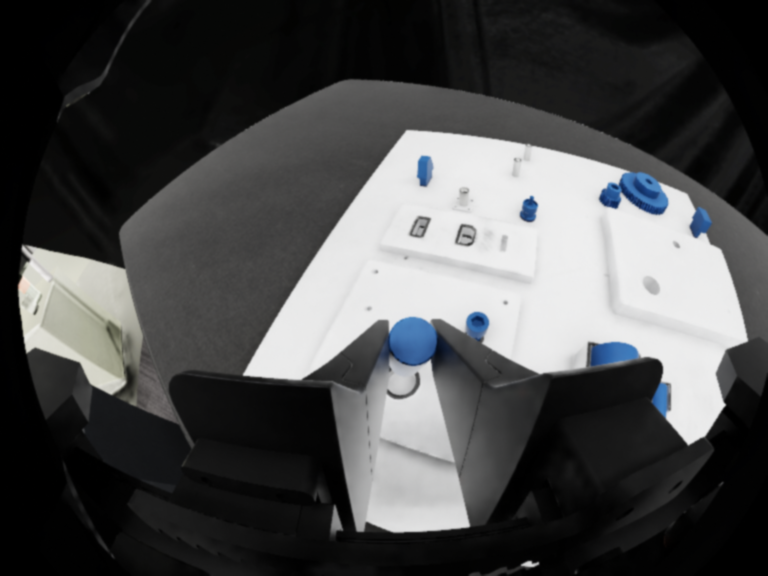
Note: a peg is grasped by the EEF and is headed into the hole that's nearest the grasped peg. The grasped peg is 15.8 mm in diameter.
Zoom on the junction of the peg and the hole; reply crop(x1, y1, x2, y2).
crop(340, 240, 510, 410)
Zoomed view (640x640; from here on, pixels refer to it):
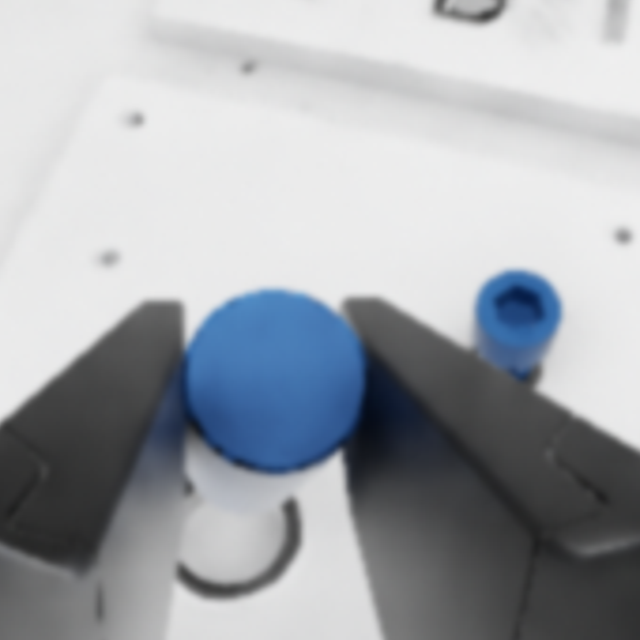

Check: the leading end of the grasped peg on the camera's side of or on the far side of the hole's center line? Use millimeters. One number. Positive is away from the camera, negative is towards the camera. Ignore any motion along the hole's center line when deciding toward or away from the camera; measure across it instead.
0

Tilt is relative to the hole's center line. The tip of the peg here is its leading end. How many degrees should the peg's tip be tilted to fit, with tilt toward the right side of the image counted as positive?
4°

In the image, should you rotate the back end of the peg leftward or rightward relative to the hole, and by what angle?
Leftward, 4°

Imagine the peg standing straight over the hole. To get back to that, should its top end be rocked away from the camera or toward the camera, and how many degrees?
Away from the camera, 16 degrees.

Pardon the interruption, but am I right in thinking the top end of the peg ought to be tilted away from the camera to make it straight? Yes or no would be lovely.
Yes
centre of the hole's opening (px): (228, 529)
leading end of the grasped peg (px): (246, 452)
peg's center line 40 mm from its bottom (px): (268, 398)
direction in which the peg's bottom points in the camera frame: [0.02, 0.36, 0.93]
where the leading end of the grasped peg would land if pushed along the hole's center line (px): (262, 519)
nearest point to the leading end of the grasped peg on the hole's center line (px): (206, 464)
